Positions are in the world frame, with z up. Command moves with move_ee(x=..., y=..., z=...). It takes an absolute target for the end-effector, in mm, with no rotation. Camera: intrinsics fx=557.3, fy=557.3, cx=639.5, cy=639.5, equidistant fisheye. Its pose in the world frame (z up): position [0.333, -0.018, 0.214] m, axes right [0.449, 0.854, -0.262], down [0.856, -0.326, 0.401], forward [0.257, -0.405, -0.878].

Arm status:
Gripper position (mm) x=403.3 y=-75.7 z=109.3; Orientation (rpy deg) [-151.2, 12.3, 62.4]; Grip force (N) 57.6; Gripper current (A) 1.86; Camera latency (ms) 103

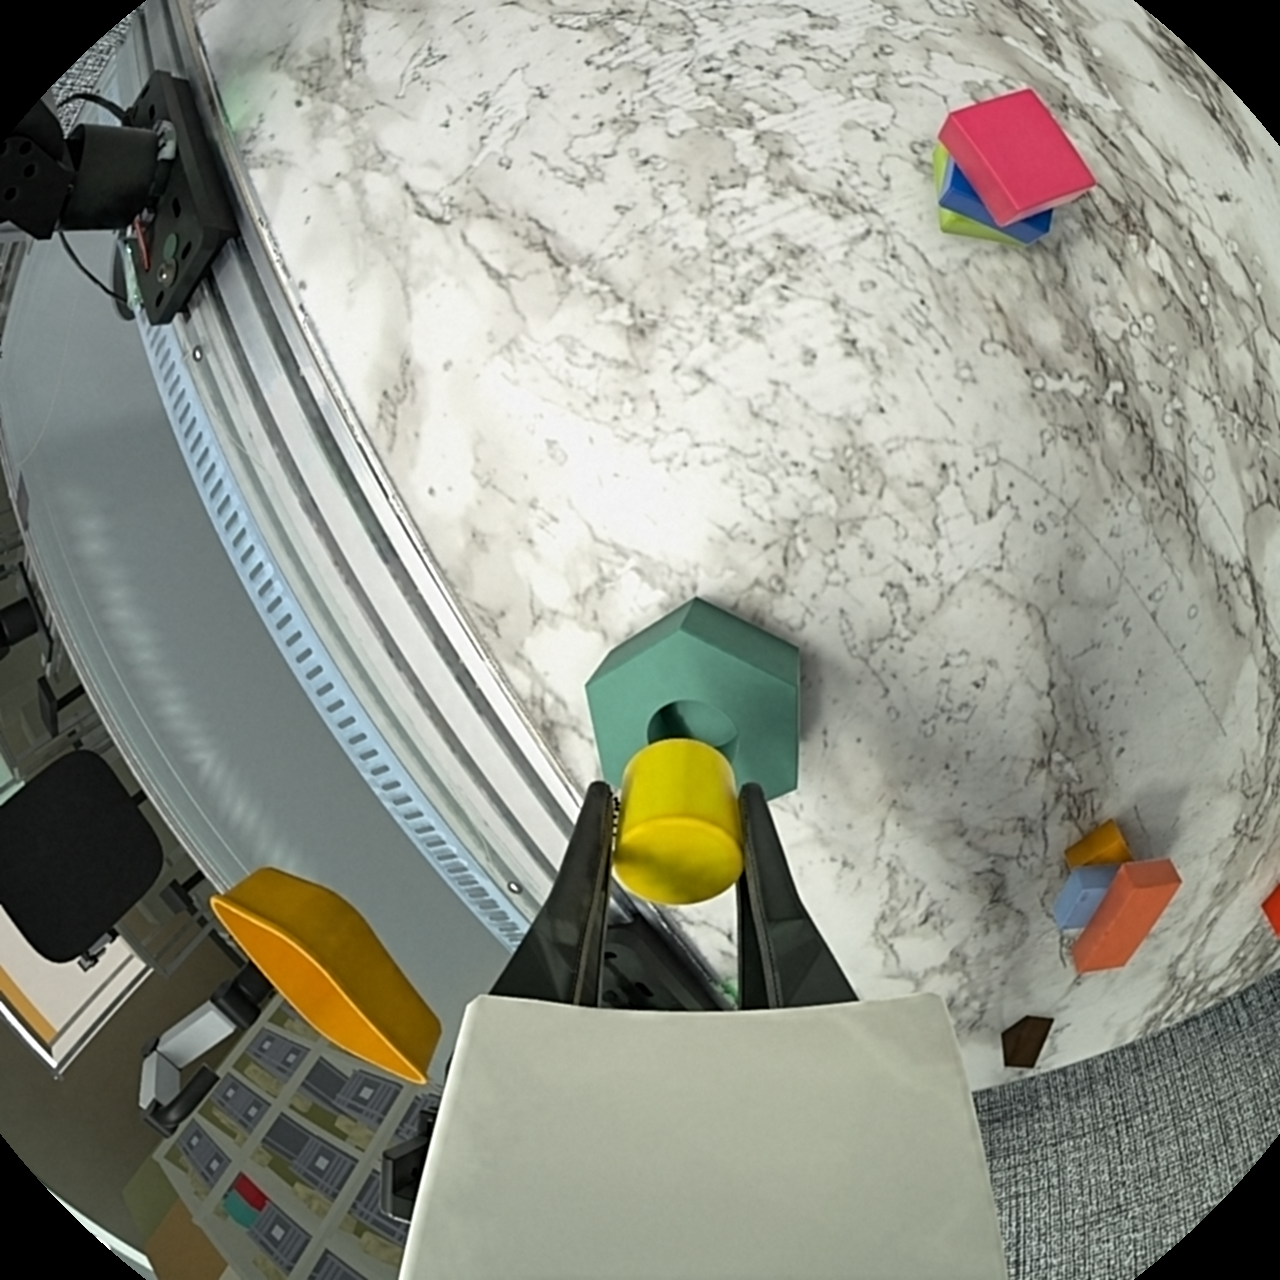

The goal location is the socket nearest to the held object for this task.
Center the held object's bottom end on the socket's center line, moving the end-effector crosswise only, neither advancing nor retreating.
move_ee(x=412.5, y=-83.5, z=109.3)
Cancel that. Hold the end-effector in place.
move_ee(x=403.3, y=-75.7, z=109.3)
